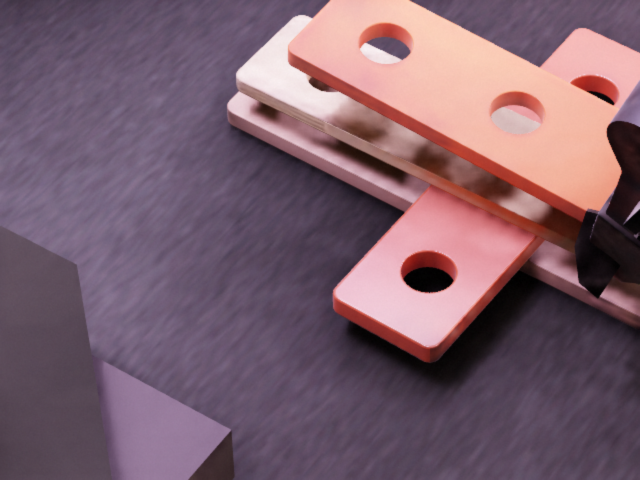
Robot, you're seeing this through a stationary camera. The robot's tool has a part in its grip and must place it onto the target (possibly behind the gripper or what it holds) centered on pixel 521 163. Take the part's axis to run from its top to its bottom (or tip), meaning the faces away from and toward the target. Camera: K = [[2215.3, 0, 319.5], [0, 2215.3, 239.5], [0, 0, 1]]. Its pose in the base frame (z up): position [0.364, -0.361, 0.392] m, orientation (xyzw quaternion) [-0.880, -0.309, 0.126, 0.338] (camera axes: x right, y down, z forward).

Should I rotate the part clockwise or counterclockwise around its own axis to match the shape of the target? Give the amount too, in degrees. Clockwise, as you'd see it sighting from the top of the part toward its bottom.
0 degrees

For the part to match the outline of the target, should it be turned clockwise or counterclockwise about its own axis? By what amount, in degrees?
0 degrees

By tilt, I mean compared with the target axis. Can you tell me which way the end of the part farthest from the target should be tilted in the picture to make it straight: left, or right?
Left

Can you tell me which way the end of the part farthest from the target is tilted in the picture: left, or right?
Right

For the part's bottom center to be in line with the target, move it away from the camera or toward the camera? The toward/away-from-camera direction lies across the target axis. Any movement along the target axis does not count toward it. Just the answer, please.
Away

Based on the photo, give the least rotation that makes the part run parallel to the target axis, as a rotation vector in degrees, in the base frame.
[-3, -5, 0]

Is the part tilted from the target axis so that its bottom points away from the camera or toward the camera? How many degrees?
Away, 5 degrees

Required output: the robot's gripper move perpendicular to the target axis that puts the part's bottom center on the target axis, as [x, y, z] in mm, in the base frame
[-0.1, 3.7, 0.0]
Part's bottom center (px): [515, 127]
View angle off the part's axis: 40 degrees

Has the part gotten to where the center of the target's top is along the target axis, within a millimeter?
No
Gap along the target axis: 14.8 mm
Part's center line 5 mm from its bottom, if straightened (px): [516, 112]
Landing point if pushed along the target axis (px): [512, 173]
